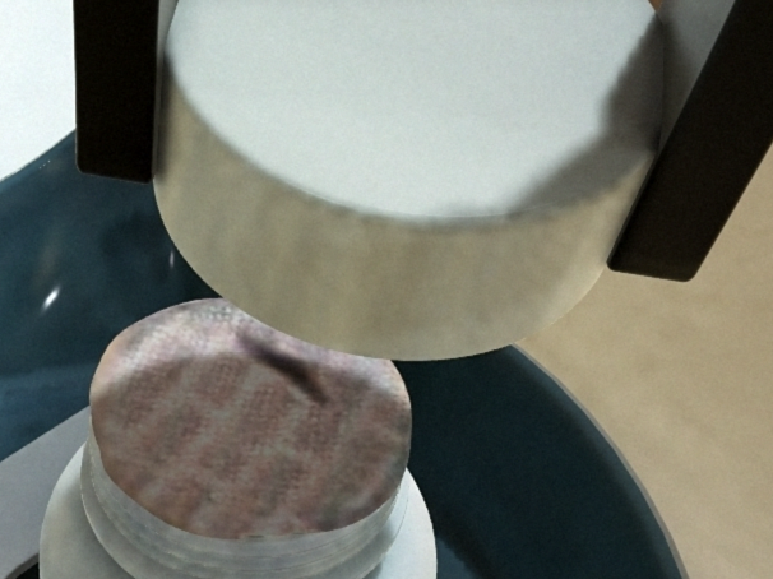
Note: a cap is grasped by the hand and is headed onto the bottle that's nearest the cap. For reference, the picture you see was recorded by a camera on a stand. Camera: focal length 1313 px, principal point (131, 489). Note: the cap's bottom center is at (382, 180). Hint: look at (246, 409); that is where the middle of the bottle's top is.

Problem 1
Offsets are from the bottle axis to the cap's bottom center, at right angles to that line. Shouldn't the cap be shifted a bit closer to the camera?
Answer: Yes
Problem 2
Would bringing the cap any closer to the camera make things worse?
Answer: No
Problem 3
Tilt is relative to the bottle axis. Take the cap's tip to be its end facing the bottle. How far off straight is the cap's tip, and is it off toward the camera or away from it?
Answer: 5.6°, away from the camera
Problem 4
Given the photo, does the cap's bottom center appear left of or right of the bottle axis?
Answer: right
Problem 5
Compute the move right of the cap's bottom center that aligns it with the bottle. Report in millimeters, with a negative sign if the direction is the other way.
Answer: -10.6
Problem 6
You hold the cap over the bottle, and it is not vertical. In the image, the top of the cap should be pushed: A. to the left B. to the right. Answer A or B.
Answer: A
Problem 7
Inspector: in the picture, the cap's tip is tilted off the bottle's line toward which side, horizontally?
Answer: Left
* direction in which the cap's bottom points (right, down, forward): [-0.03, 0.54, 0.84]
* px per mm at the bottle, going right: 9.0
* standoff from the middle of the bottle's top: 29.5 mm
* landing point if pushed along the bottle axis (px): (345, 390)
